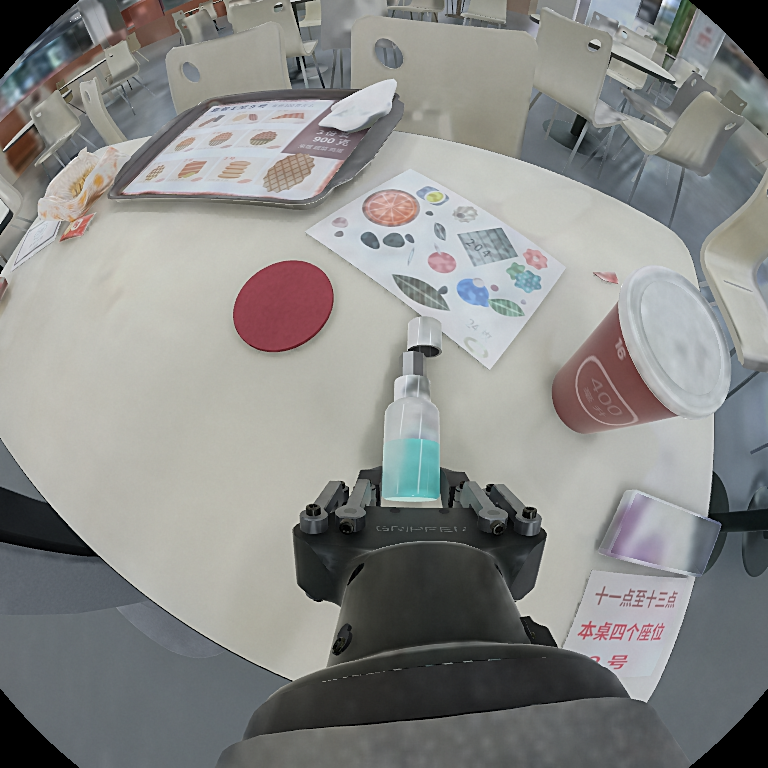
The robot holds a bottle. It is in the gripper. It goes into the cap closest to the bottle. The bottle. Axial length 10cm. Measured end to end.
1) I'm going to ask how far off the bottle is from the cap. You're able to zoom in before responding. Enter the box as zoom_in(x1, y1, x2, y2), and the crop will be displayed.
zoom_in(360, 290, 490, 420)
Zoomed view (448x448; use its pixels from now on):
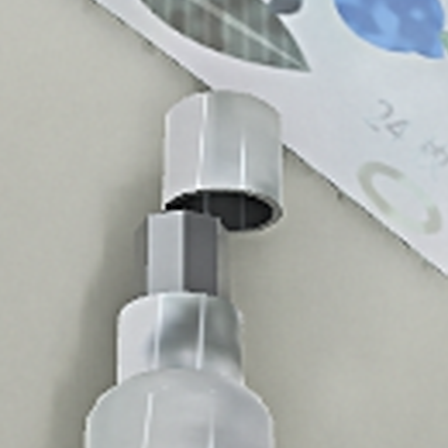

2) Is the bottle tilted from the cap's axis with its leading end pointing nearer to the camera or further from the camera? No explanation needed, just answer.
further

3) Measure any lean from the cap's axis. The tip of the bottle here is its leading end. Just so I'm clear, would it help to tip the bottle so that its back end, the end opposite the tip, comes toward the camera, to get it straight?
No

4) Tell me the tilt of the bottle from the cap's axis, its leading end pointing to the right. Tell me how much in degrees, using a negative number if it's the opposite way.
-1

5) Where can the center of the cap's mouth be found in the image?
(223, 212)

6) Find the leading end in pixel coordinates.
(181, 233)

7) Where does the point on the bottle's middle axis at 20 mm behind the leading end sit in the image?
(180, 320)

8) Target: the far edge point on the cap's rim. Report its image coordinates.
(221, 232)

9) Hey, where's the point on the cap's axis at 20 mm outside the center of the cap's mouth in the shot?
(222, 303)

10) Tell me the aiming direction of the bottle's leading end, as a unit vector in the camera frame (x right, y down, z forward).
[0.04, -0.91, 0.41]

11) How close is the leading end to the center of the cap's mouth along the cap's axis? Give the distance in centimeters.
0.37 cm

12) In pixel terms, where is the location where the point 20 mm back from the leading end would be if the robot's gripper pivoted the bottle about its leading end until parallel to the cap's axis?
(179, 324)

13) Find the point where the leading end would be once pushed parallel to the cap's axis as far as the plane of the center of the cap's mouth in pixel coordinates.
(181, 217)
